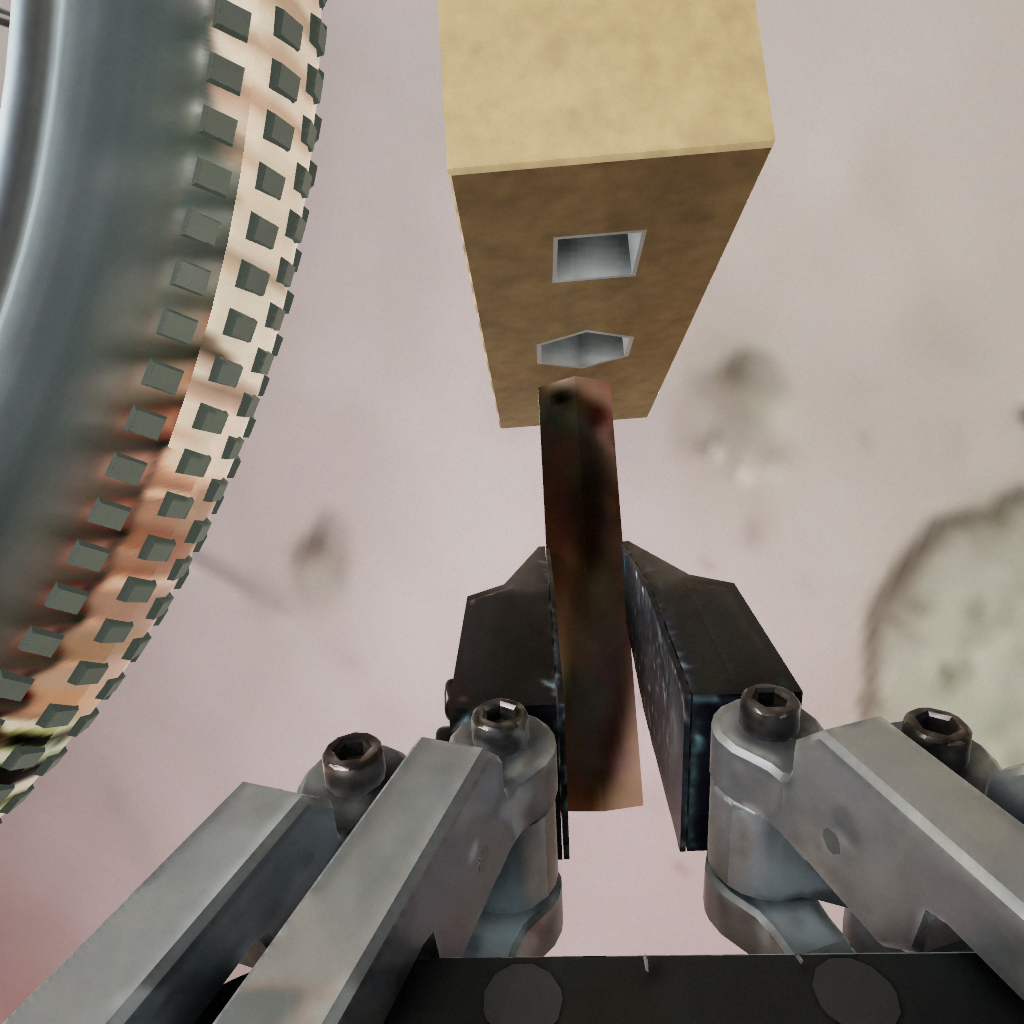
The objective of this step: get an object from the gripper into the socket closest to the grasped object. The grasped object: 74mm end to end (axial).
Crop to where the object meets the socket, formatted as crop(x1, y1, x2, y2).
crop(360, 230, 840, 710)
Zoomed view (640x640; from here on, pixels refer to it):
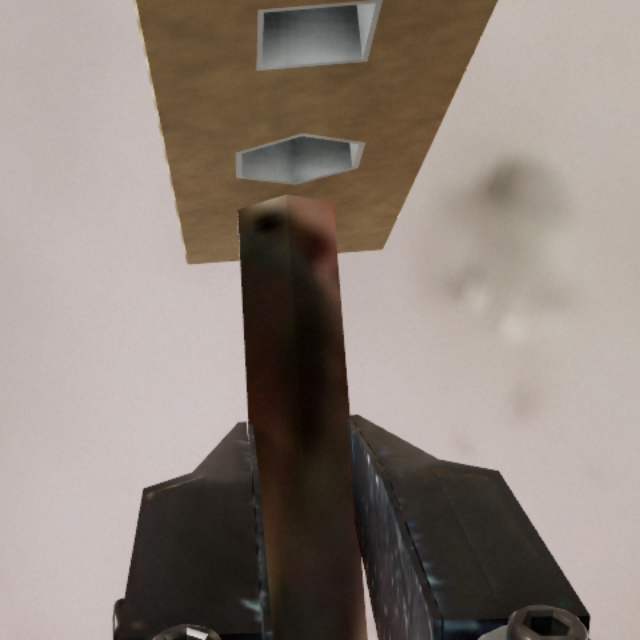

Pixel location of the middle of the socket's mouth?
[298, 160]

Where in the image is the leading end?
[284, 216]

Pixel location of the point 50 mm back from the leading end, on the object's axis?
[320, 569]

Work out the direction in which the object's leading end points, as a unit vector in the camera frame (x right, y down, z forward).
[-0.07, -0.96, 0.26]

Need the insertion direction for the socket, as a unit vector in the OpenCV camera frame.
[-0.07, -0.98, 0.18]

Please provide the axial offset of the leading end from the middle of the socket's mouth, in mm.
8.0 mm

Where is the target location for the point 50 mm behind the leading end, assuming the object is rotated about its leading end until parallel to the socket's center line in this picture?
[314, 570]

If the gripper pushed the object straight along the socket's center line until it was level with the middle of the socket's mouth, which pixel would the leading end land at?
[279, 163]

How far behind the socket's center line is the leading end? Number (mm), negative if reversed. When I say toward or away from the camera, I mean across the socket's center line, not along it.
0.2

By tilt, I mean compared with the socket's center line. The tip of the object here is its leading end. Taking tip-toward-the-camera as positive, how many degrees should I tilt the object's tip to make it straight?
5 degrees

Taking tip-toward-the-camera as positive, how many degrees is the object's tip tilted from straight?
-5 degrees

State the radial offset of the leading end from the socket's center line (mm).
2.7 mm
